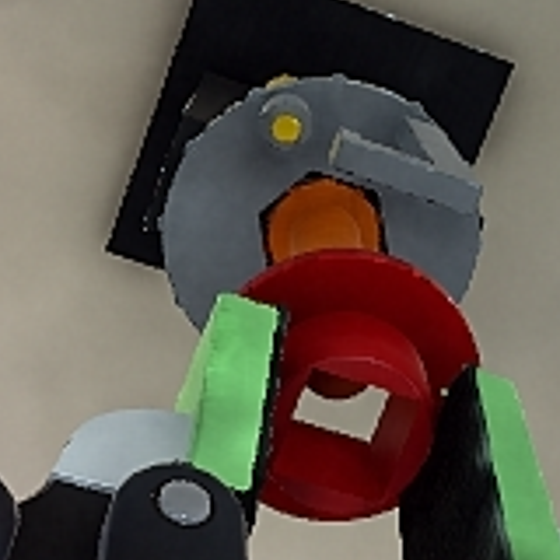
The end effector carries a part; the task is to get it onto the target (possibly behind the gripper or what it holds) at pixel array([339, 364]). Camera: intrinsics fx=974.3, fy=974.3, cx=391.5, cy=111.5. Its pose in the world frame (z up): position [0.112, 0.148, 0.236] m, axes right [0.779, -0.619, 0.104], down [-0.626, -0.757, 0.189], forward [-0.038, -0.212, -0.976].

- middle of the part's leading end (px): (339, 380)
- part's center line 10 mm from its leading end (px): (344, 413)
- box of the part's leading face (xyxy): [198, 246, 476, 506]
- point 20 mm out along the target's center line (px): (347, 436)
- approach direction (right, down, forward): [-0.10, -0.19, 0.98]
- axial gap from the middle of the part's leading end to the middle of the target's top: 0.4 mm
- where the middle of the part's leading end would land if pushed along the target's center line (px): (339, 378)

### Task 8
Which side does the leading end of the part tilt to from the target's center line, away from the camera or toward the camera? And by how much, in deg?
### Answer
0 degrees

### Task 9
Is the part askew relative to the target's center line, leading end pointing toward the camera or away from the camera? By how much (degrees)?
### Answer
0 degrees

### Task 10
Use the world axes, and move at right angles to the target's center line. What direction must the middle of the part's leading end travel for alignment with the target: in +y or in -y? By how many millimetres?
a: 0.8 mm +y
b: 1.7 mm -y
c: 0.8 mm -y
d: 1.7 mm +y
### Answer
d

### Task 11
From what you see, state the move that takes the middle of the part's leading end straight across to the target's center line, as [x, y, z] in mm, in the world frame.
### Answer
[1.3, 1.7, 0.0]

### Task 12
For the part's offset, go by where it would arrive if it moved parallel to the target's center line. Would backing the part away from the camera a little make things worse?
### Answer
Yes

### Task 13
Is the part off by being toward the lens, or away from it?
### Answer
Away from the lens, 2.1 mm.

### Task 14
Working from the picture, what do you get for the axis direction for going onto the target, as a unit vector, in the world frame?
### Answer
[0.00, 0.00, -1.00]

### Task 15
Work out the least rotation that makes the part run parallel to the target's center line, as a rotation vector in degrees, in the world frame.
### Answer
[0, 0, 0]
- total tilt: 0 degrees
